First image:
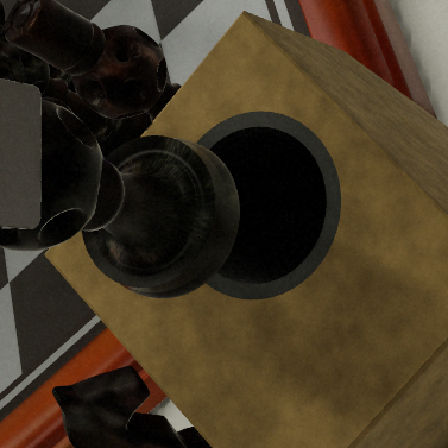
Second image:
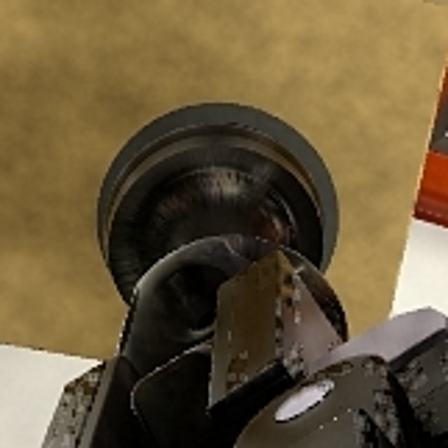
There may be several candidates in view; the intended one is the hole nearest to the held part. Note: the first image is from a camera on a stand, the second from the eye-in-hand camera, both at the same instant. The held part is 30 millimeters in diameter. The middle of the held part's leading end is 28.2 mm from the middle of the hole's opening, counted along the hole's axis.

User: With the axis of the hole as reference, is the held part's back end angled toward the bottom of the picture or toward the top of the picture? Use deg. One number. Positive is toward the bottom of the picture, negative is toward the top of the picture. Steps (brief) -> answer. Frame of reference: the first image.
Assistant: Leading end at [170, 219]
30 mm back along its center line: [86, 188]
If it were straight, that would be at [84, 204]
The difference has a component of 15.9 px toward the top of the picture
At about 5.79 px/mm, that's 15.9 / 5.79 = 2.7 mm
Its back end leans asin(2.7 / 30) = 5° that way, so its leading end points toward the bottom of the picture
=> -5
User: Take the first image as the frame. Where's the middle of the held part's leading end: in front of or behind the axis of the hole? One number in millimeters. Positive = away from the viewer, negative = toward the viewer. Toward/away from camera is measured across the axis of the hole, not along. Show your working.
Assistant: The first image: leading end at [170, 219], hole at [254, 205]
The second image: leading end at [214, 226], hole at [218, 221]
Let g be the gap along the axis, d the offset away from the first image's camera, and s the offset downward in the first image
s ≈ 5.9 mm
In the first image it looks 14.8 mm out along the axis: 0.47 g + 0.89 d - 0.01 s = 14.8
In the second image it looks -0.5 mm across the axis (right is positive): 0.91 d - 0.41 s = -0.5
Solving: g = 27.6 mm, d = 2.1 mm
=> 2.1
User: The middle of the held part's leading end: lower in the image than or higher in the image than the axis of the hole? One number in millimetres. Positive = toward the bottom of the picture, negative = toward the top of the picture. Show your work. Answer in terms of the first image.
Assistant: Leading end at [170, 219], hole at [254, 205]
Gap along the axis ≈ 28.2 mm
Pushed straight in, it lands at [240, 232]
Its miss has a component of 29.4 px toward the bottom of the picture
Scale that way ≈ 5.01 px/mm
Offset = 29.4 / 5.01 = 5.9 mm
=> 5.9
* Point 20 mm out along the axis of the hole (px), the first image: [206, 195]
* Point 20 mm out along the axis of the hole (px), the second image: [217, 254]
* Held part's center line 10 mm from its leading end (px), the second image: [217, 250]
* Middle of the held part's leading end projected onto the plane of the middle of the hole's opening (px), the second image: [217, 182]
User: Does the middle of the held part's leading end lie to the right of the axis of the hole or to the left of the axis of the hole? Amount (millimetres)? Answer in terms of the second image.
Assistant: 0.1 mm left
